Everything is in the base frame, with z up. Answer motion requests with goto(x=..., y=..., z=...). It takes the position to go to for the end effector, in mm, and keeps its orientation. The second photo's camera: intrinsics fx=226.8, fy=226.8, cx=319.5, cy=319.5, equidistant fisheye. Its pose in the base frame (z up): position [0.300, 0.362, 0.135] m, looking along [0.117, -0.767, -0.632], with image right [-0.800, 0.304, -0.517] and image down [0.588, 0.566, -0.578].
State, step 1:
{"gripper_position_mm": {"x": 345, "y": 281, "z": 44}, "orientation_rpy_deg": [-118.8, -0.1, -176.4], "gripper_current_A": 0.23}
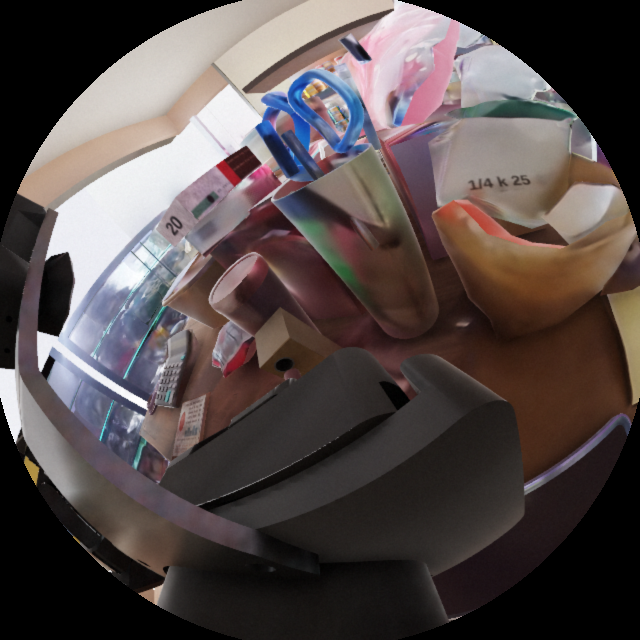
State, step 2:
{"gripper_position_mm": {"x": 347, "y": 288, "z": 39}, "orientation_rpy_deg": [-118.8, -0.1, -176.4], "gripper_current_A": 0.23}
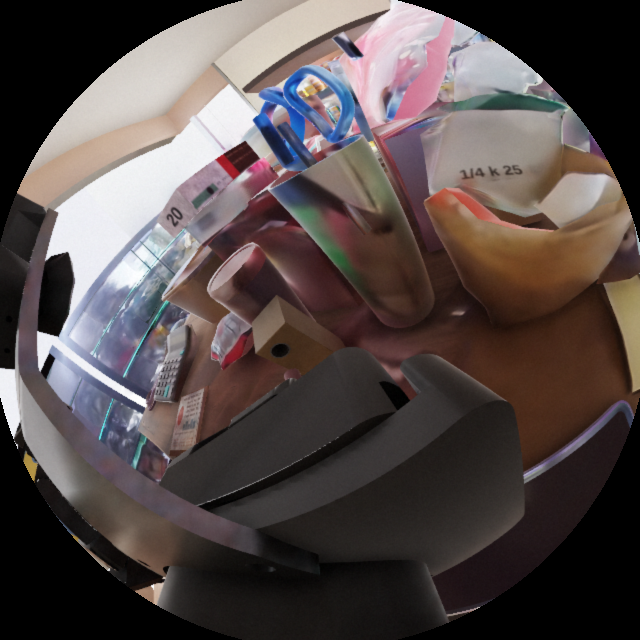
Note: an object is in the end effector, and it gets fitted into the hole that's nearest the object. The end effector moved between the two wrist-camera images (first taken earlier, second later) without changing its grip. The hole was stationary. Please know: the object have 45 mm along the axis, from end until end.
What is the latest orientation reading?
[-118.8, -0.1, -176.4]
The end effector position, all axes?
{"x": 347, "y": 288, "z": 39}
